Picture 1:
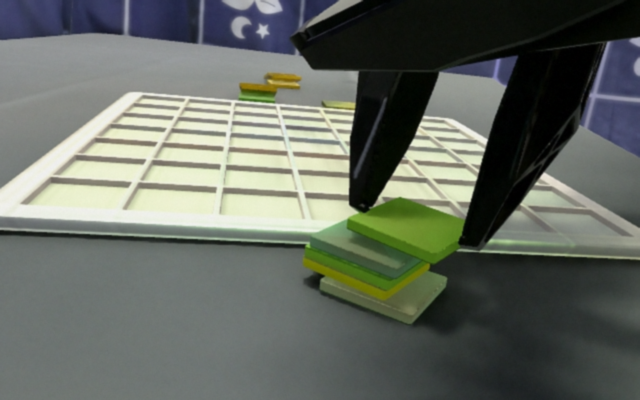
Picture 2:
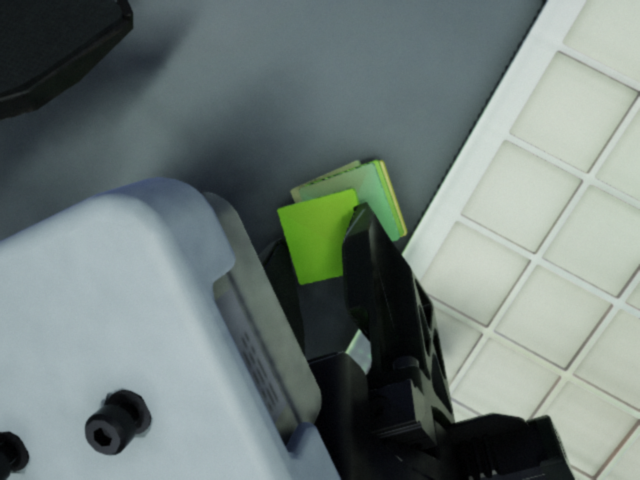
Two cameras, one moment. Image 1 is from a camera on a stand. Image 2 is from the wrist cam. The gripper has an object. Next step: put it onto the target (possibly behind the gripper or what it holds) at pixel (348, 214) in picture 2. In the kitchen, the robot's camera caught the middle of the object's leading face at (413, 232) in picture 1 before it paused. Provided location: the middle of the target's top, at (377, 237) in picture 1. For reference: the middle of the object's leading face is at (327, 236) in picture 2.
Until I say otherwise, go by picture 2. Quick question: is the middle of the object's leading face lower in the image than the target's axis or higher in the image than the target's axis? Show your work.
Leading end at (327, 236), target at (348, 214)
Gap along the axis ≈ 2.9 mm
Pushed straight on, it lands at (329, 234)
Its miss has a component of 20.9 px down in the image
Scale that way ≈ 2.94 px/mm
Offset = 20.9 / 2.94 = 7.1 mm
So: lower
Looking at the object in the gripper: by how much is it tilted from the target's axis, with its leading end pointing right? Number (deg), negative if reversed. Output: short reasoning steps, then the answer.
Leading end at (327, 236)
10 mm back along its center line: (321, 242)
If it were straight, that would be at (321, 243)
The difference has a component of 0.8 px left
At about 3.12 px/mm, that's 0.8 / 3.12 = 0.3 mm
Its tail end leans asin(0.3 / 10) = 2° that way, so its leading end points right
So: 2
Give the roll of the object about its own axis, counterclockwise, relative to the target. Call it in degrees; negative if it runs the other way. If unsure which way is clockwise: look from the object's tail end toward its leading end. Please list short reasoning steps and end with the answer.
Across its leading end, its midline runs from (316, 197) to (338, 274)
Matched to the target, that would run from (313, 198) to (341, 273)
So it's rolled about 4° clockwise
So: -4
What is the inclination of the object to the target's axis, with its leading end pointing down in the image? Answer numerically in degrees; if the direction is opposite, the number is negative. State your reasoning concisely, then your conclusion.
Leading end at (327, 236)
10 mm back along its center line: (321, 242)
If it were straight, that would be at (321, 243)
The difference has a component of 0.5 px up in the image
At about 3.09 px/mm, that's 0.5 / 3.09 = 0.2 mm
Its tail end leans asin(0.2 / 10) = 1° that way, so its leading end points down in the image
So: 1
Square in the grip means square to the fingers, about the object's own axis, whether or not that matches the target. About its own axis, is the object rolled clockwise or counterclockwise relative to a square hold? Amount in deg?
6 degrees clockwise
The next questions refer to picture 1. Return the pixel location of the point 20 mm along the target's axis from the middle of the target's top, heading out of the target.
(387, 167)
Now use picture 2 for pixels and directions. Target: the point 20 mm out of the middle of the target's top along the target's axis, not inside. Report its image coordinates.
(338, 226)
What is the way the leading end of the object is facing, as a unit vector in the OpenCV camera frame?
[0.23, -0.21, 0.95]
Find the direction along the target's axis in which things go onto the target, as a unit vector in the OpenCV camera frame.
[0.20, -0.23, 0.95]
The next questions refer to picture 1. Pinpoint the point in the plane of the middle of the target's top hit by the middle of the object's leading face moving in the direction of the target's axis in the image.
(411, 242)
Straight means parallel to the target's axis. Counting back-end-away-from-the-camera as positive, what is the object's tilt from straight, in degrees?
-2 degrees
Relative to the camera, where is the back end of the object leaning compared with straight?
Toward the camera
